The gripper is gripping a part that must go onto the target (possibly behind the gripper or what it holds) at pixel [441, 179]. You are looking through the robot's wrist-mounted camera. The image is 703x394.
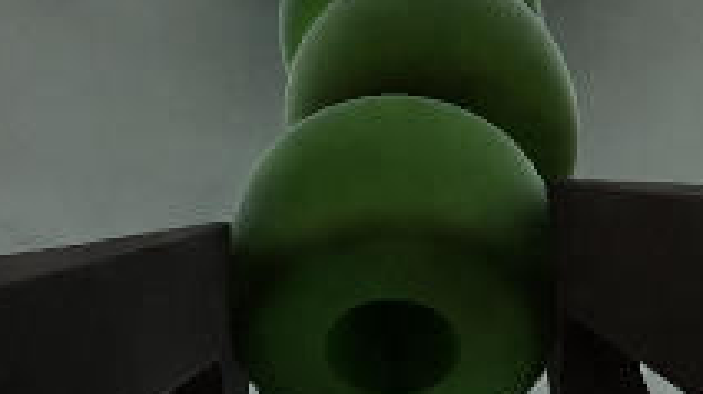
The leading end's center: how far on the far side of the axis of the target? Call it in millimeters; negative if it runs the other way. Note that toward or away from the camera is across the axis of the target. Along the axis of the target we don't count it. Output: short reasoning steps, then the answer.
Leading end at [395, 204], target at [441, 179]
Gap along the axis ≈ 3.5 mm
Pushed straight on, it lands at [391, 180]
Its miss has a component of 7.9 px towards the camera
Scale that way ≈ 8.33 px/mm
Offset = 7.9 / 8.33 = 0.9 mm
Answer: -0.9
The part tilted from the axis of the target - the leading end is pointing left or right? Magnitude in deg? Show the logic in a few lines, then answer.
Leading end at [395, 204]
10 mm back along its center line: [393, 278]
If it were straight, that would be at [407, 279]
The difference has a component of 12.7 px left
At about 11.84 px/mm, that's 12.7 / 11.84 = 1.1 mm
Its tail end leans asin(1.1 / 10) = 6° that way, so its leading end points right
Answer: right, 6°
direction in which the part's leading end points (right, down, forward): [0.01, -0.60, 0.80]
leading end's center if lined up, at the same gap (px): [446, 203]
